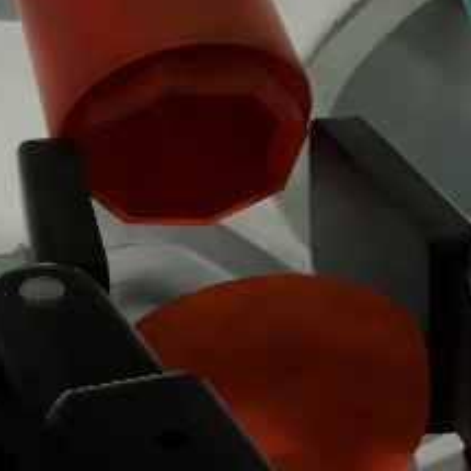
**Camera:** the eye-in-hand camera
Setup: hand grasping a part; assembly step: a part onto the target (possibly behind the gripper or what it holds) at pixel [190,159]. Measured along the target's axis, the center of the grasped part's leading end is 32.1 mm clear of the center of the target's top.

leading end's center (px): (255, 380)
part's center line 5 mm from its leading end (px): (266, 421)
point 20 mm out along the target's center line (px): (224, 296)
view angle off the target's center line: 53 degrees
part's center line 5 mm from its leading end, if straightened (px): (266, 424)
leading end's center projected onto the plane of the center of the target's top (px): (195, 143)

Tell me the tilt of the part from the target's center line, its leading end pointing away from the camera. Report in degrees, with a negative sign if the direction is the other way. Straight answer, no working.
7

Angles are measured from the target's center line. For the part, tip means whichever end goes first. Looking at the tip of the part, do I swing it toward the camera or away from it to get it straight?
Toward

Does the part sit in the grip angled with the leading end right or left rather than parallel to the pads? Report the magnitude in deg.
1 degree right

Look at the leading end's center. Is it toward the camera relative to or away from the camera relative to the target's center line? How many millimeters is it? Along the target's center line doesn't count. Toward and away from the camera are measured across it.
3 mm toward
